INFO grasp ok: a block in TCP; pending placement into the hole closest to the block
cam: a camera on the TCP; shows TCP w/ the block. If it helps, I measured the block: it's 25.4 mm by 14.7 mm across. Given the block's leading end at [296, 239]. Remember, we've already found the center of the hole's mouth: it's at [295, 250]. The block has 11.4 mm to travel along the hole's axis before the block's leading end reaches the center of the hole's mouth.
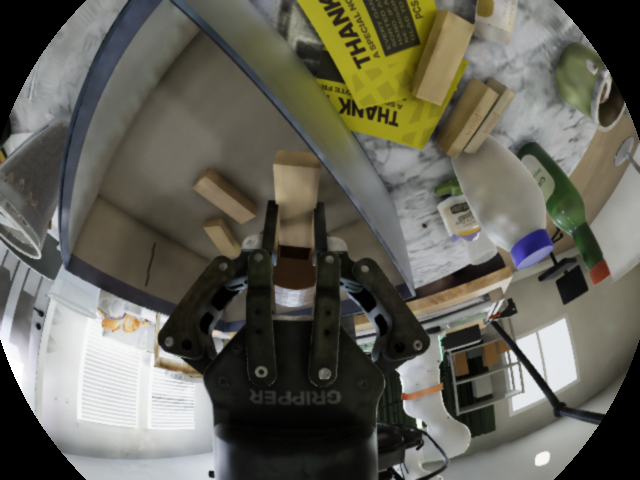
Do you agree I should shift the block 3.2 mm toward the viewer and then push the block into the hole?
Not yet. Swing the block's tail end 4° to the right, pivoting on its leading end. Then make that move, and push it straight in.

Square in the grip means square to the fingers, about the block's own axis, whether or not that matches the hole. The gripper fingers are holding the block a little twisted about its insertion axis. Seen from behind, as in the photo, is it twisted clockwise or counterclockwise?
Clockwise

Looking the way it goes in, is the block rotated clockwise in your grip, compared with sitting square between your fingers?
Yes

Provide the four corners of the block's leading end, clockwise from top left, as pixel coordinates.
[281, 230], [312, 233], [311, 248], [279, 245]

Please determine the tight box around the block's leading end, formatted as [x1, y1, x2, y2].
[279, 230, 312, 248]

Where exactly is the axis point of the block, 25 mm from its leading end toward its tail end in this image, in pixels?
[296, 218]

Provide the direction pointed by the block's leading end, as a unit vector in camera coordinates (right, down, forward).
[-0.09, 0.58, 0.81]

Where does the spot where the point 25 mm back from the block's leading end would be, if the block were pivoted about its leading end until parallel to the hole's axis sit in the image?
[299, 219]

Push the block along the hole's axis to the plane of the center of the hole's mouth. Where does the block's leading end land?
[295, 246]

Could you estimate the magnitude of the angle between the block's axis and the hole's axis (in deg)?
4°
